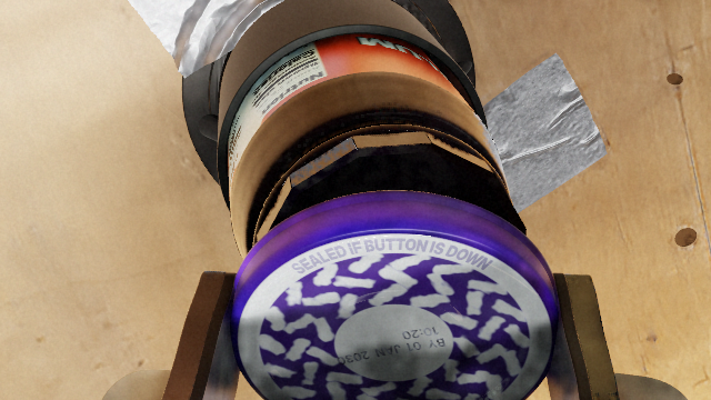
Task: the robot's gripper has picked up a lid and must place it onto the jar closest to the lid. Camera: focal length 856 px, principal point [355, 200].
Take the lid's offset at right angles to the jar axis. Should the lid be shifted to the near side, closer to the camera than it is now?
Yes
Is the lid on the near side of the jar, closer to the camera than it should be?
No
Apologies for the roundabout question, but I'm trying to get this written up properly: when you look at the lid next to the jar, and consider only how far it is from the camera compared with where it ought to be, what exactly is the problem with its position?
It's too far from the camera
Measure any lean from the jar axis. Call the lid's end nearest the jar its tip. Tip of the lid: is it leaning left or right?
Right.
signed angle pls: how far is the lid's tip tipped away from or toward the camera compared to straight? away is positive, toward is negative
-13°
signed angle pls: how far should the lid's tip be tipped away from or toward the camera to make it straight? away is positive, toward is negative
+13°
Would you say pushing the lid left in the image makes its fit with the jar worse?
Yes
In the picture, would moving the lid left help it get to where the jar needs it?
No
